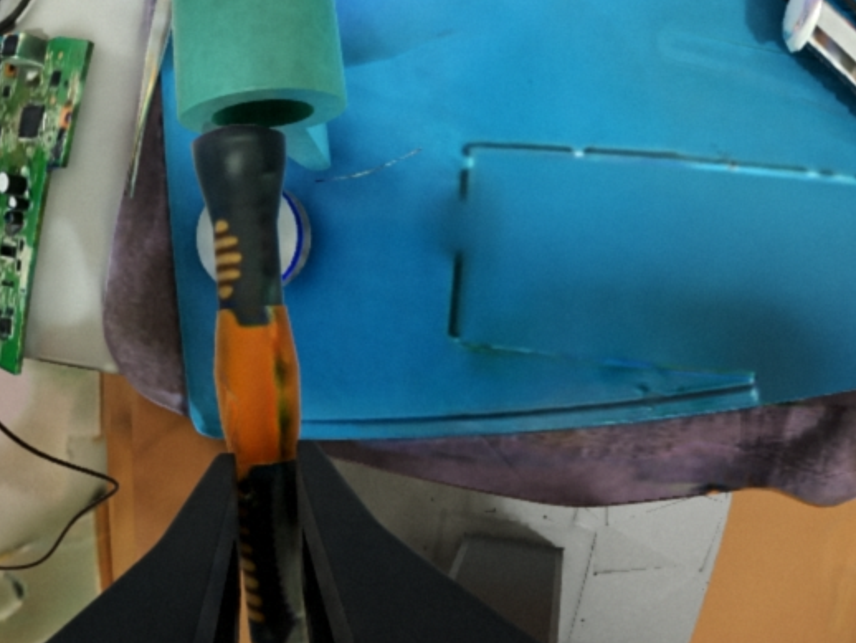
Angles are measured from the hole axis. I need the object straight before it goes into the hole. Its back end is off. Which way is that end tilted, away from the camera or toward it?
Toward the camera.

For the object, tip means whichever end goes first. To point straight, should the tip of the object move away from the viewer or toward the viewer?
toward

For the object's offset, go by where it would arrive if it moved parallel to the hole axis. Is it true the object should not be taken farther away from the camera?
No

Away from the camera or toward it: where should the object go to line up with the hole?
Away from it

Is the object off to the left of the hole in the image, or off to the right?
It's off to the left.

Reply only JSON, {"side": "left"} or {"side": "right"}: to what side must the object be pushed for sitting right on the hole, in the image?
{"side": "right"}
